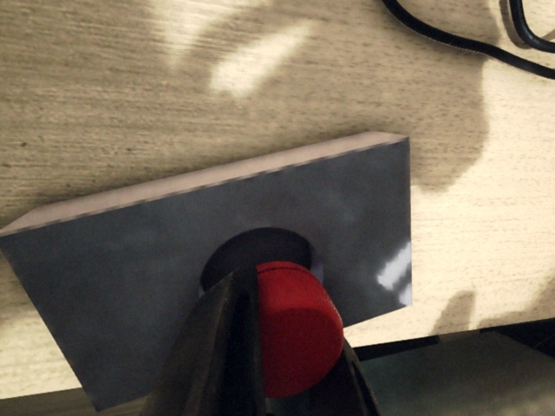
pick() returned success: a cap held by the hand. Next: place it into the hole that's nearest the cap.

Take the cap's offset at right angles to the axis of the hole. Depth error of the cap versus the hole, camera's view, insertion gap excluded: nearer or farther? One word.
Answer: farther
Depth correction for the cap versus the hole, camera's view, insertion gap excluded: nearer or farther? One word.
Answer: nearer
